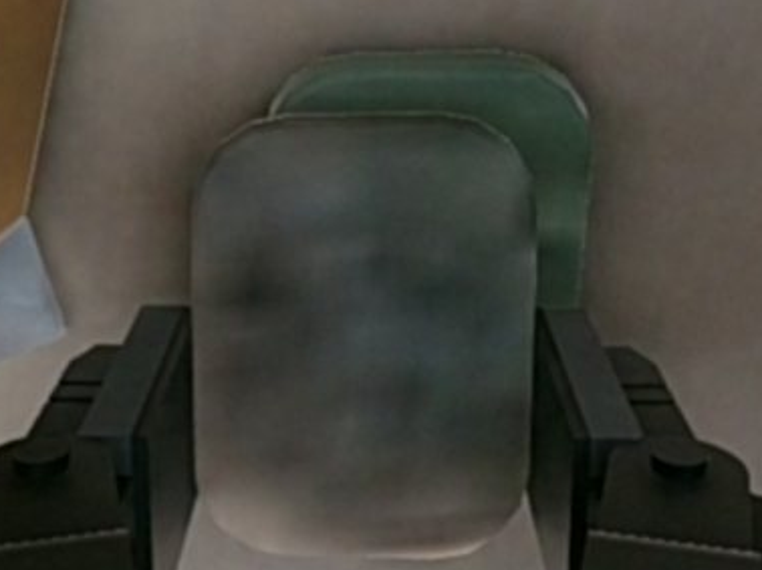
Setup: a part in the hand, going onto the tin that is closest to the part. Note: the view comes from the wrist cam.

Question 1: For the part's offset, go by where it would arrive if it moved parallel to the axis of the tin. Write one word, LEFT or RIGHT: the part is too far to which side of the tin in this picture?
LEFT
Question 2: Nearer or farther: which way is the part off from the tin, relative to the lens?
Farther
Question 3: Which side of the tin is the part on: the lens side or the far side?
the far side
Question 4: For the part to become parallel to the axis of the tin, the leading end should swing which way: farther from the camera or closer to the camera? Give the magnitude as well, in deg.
Closer, 17°
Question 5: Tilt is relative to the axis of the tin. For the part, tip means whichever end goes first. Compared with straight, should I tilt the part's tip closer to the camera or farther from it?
Closer to the camera.
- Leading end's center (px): (362, 334)
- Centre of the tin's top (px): (423, 266)
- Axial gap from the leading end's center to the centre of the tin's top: 10.5 mm
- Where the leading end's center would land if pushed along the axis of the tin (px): (364, 283)
